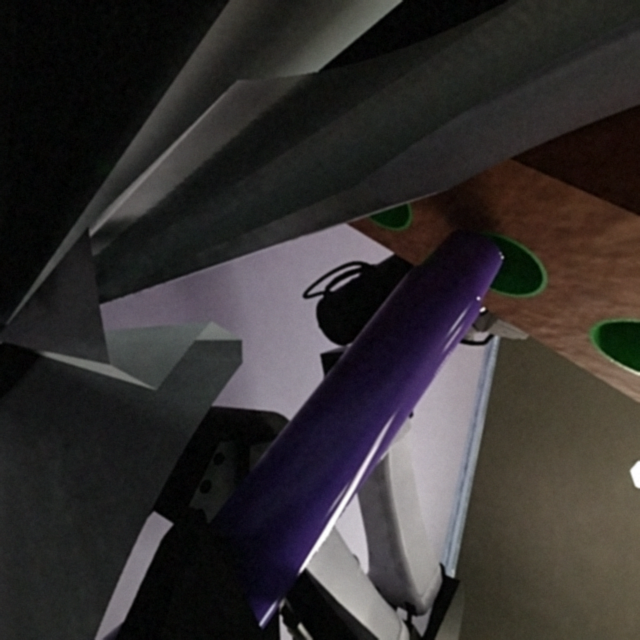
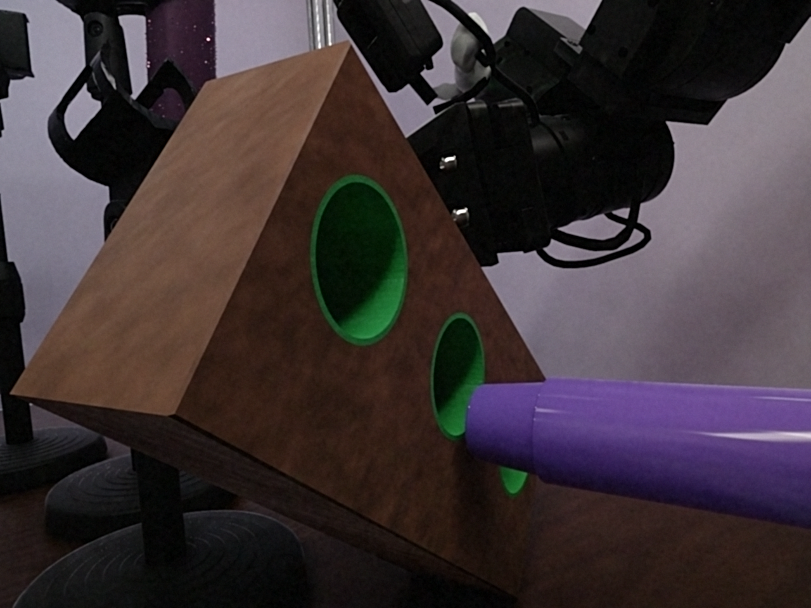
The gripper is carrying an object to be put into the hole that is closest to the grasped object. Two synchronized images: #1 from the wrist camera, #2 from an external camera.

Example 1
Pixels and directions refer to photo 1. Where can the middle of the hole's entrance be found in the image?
(496, 266)

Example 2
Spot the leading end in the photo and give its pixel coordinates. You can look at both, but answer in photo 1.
(474, 249)

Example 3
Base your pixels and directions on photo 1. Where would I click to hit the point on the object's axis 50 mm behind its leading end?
(404, 344)

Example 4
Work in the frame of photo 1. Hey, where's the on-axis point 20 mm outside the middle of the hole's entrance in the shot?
(470, 300)

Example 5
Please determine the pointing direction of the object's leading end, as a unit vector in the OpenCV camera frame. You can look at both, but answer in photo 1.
[0.62, -0.77, 0.16]

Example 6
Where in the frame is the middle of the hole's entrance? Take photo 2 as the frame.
(460, 375)

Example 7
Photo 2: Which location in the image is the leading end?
(479, 421)

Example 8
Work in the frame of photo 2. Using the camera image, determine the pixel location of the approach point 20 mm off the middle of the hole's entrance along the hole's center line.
(520, 379)

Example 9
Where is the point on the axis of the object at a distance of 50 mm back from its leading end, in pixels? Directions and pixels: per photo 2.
(645, 440)

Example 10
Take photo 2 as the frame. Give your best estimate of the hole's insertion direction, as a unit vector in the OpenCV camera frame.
[-0.86, 0.01, 0.50]

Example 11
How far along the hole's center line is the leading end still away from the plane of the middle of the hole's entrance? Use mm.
5 mm

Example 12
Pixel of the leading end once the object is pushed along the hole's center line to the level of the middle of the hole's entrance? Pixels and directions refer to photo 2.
(464, 420)

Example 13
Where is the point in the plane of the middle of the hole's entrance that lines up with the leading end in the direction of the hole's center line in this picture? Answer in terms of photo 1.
(481, 240)

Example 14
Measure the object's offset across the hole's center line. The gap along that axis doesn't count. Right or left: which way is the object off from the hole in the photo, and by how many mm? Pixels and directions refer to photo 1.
Left, 11 mm

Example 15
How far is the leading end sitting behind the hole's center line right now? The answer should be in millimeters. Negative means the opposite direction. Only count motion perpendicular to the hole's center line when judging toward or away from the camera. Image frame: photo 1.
-10

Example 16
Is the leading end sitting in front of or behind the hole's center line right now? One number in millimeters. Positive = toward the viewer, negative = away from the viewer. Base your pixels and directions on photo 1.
10

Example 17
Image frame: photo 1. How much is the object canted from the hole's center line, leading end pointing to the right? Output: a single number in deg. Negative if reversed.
-1.1

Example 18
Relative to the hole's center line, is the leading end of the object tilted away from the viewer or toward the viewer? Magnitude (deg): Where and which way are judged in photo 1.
away, 0.8°

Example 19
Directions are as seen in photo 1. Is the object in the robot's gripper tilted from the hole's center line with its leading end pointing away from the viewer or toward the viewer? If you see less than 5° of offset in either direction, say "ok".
ok
